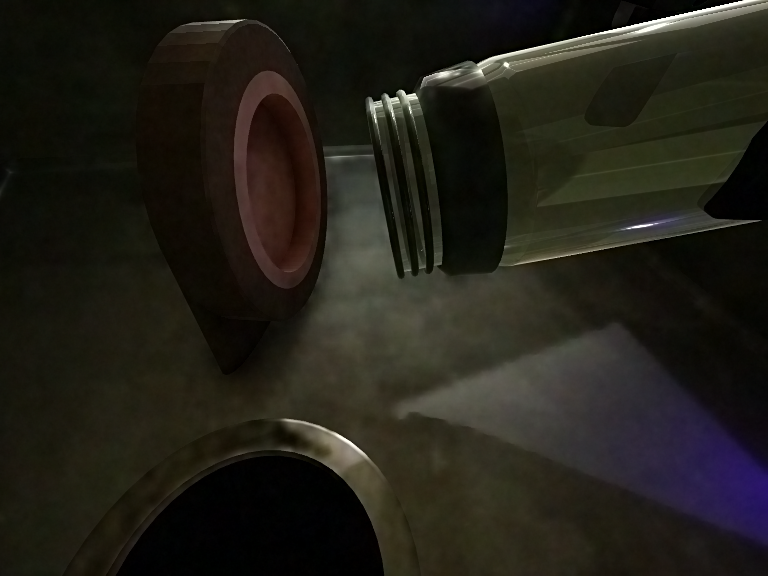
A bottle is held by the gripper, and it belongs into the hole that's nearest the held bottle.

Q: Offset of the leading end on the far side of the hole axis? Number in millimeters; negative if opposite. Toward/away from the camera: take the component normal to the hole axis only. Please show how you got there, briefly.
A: Leading end at (382, 195), hole at (290, 189)
Gap along the axis ≈ 36.9 mm
Pushed straight in, it lands at (284, 194)
Its miss has a component of 6.0 px toward the camera
Scale that way ≈ 1.05 px/mm
Offset = 6.0 / 1.05 = 5.7 mm
=> -5.7
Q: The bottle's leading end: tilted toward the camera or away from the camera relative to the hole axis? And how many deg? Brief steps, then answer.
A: If it were straight, the bottle would be seen about 83° from end-on
It's seen about 89° from end-on
Its tail end leans 89 - 83 = 6° away from the camera, so its leading end points toward the camera
=> toward, 6°
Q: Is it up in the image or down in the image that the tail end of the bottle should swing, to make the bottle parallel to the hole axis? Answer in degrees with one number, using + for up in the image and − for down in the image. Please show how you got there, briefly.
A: Leading end at (382, 195)
50 mm back along its center line: (522, 167)
If it were straight, that would be at (527, 195)
The difference has a component of 29.3 px up in the image
At about 3.05 px/mm, that's 29.3 / 3.05 = 9.6 mm
Its tail end leans asin(9.6 / 50) = 11° that way, so its leading end points down in the image
=> -11
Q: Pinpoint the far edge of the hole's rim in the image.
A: (316, 190)
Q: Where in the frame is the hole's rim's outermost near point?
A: (247, 188)
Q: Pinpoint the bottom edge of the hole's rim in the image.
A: (296, 270)
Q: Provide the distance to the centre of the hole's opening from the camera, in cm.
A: 13.7 cm
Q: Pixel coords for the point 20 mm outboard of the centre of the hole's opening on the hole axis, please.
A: (340, 189)
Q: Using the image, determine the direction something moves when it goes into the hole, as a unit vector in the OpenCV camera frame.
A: [-0.99, -0.04, 0.11]
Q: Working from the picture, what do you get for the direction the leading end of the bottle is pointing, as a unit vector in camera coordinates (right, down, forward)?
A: [-0.98, 0.18, 0.06]
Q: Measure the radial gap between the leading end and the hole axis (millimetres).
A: 6.1 mm
